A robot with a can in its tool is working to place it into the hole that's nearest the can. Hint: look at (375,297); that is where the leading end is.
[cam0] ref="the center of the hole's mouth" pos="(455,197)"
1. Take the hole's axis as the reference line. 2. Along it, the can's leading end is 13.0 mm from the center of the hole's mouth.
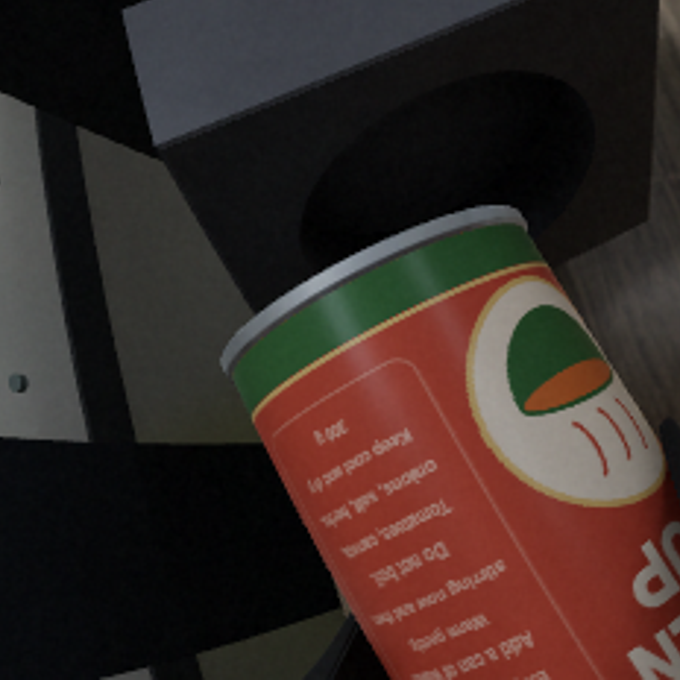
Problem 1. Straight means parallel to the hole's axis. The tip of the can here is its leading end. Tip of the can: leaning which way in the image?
Left
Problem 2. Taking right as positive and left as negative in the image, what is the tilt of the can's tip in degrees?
-2°
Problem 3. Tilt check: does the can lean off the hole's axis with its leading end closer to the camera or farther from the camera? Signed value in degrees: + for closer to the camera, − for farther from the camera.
+18
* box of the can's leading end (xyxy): [220, 204, 520, 373]
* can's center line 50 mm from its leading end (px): (498,514)
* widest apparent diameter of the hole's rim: 324 px
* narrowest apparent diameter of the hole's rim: 187 px
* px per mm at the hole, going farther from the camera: 2.7
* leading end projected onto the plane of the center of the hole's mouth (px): (352,249)
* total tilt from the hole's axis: 18 deg
